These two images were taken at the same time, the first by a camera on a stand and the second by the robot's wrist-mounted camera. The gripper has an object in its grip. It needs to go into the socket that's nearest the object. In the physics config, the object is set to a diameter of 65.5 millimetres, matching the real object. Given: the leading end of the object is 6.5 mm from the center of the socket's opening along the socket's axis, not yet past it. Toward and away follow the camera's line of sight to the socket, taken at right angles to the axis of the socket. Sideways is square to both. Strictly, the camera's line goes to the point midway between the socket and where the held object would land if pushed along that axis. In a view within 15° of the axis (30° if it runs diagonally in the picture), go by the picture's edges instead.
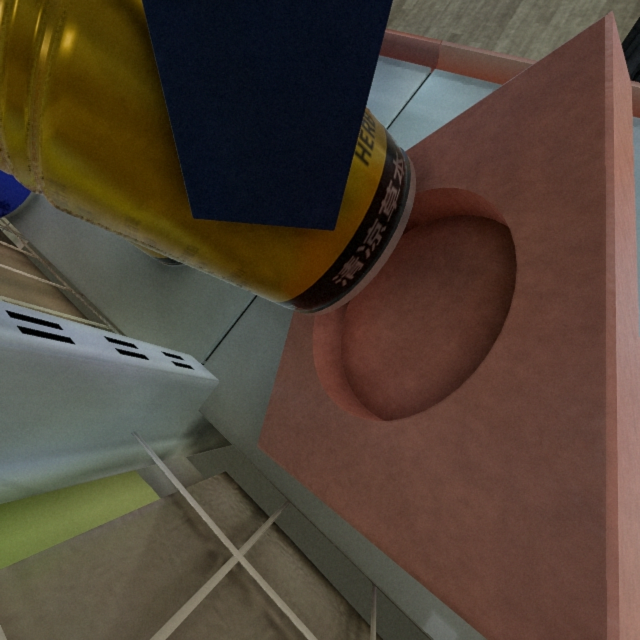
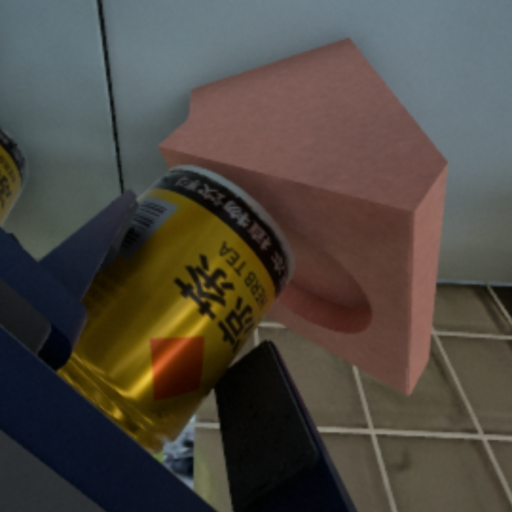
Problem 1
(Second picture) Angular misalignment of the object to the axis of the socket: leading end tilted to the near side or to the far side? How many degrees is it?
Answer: Far side, 2 deg

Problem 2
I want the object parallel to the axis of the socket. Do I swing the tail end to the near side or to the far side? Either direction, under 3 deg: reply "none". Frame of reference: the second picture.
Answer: none

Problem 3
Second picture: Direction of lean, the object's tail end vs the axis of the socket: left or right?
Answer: Right

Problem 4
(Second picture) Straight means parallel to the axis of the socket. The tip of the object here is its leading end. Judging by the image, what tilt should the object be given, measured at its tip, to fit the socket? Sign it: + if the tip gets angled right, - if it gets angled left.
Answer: 2°

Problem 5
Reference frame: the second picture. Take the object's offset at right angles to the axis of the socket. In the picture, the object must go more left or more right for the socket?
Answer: More right

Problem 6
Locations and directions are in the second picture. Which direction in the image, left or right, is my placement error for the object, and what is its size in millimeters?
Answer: Left, 33 mm

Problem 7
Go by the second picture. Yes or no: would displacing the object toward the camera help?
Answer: No

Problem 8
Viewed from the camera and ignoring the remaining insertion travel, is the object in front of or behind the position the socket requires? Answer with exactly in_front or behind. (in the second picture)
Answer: in_front
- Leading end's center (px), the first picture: (337,233)
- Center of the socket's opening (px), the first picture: (382,298)
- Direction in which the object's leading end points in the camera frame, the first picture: [0.76, 0.33, 0.55]
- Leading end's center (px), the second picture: (224,229)
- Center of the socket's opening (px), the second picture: (291,276)
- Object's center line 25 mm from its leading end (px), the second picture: (185,274)
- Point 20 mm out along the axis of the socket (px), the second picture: (263,313)
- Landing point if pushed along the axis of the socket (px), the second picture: (234,218)
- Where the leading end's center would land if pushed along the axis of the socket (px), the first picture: (350,241)
